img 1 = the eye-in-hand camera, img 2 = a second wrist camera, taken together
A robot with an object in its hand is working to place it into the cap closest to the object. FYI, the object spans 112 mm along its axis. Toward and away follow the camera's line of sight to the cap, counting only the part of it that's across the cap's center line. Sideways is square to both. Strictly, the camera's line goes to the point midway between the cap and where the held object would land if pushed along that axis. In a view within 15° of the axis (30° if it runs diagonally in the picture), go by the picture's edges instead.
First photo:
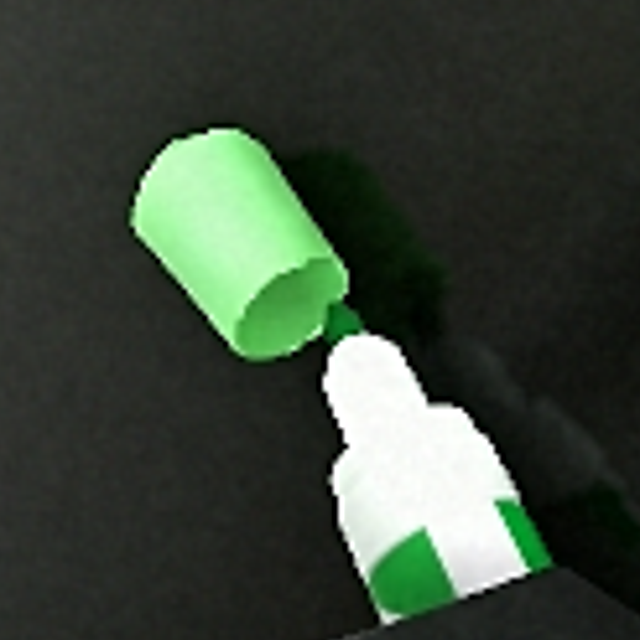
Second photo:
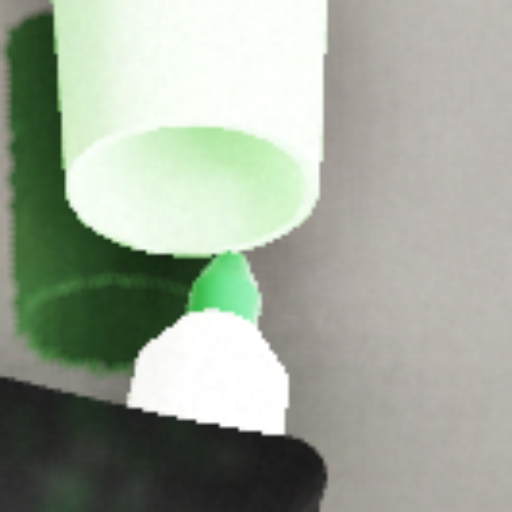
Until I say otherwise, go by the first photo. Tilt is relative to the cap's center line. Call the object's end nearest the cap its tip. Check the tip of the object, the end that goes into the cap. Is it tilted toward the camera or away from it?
Toward the camera
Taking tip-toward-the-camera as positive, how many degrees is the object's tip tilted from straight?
2 degrees
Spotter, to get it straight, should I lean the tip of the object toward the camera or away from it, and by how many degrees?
Away from the camera, 2°
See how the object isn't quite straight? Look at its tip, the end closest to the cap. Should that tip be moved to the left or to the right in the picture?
Left
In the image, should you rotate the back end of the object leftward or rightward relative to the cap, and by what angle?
Rightward, 11°
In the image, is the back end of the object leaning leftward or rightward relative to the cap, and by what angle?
Leftward, 11°
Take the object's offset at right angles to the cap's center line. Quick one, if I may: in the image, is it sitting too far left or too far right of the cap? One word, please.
right
